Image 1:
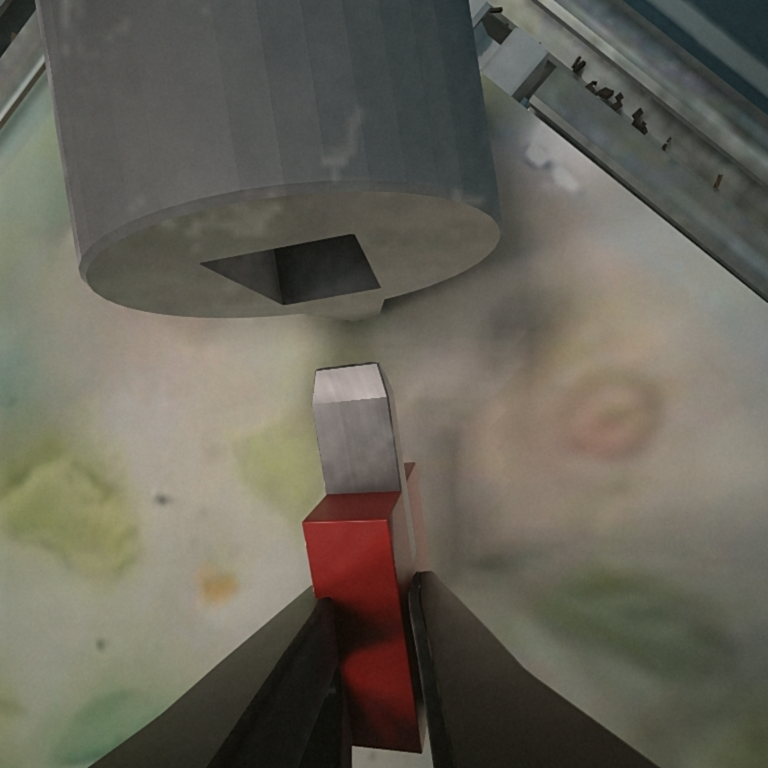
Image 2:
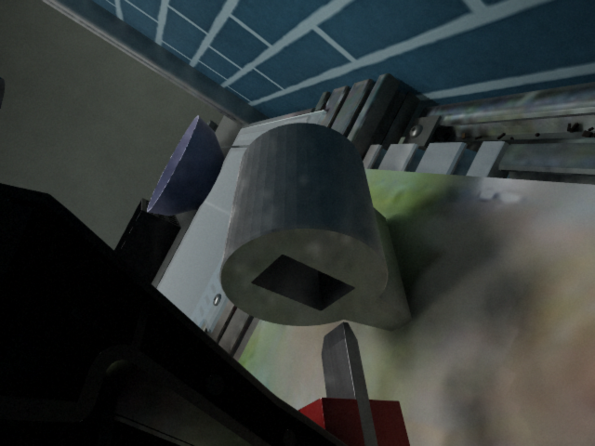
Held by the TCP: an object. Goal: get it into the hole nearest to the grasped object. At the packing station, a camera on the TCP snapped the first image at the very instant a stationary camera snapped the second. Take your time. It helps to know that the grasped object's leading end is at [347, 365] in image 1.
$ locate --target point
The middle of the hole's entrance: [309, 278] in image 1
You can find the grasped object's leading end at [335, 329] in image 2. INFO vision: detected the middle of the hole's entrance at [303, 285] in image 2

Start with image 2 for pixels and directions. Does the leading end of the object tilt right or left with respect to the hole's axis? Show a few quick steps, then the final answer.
Leading end at [335, 329]
20 mm back along its center line: [348, 410]
If it were straight, that would be at [342, 408]
The difference has a component of 6.2 px right
At about 4.29 px/mm, that's 6.2 / 4.29 = 1.4 mm
Its tail end leans asin(1.4 / 20) = 4° that way, so its leading end points left
Answer: left
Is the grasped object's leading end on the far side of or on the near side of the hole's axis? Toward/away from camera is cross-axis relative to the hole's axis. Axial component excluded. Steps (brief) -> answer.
Image 2: leading end at [335, 329], hole at [303, 285]
Image 1: leading end at [347, 365], hole at [309, 278]
Let g be the gap along the axis, d the offset away from image 2's camera, and s the offset to the right in image 2
s ≈ 8.2 mm
In image 2 it looks 11.9 mm out along the axis: 0.82 g + 0.57 d - 0.03 s = 11.9
In image 1 it looks 3.4 mm across the axis (right is positive): -0.59 d + 0.81 s = 3.4
Solving: g = 11.0 mm, d = 5.5 mm
Answer: far side
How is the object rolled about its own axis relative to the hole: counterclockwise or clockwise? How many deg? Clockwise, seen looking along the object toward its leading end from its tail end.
9 degrees counterclockwise
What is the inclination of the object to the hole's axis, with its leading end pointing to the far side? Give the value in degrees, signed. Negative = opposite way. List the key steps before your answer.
If it were straight, the object would be seen about 62° from end-on
It's seen about 68° from end-on
Its tail end leans 68 - 62 = 6° to the far side, so its leading end points to the near side
Answer: -6
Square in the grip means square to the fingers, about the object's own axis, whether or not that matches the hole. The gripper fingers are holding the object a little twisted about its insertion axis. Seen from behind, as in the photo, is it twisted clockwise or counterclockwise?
Counterclockwise
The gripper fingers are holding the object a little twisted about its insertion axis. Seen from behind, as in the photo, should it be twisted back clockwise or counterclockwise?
Clockwise
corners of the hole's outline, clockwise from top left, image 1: [197, 263], [354, 233], [381, 288], [283, 305]
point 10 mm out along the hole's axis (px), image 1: [322, 357]
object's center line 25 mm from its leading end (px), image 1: [371, 524]
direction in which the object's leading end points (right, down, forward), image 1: [-0.14, -0.98, -0.13]
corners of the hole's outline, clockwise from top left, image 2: [250, 282], [282, 253], [355, 287], [321, 311]
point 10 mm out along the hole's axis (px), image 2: [304, 316]
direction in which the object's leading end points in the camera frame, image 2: [-0.08, -0.77, 0.64]
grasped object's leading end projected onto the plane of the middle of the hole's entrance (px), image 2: [332, 294]
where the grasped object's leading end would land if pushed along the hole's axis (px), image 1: [335, 291]
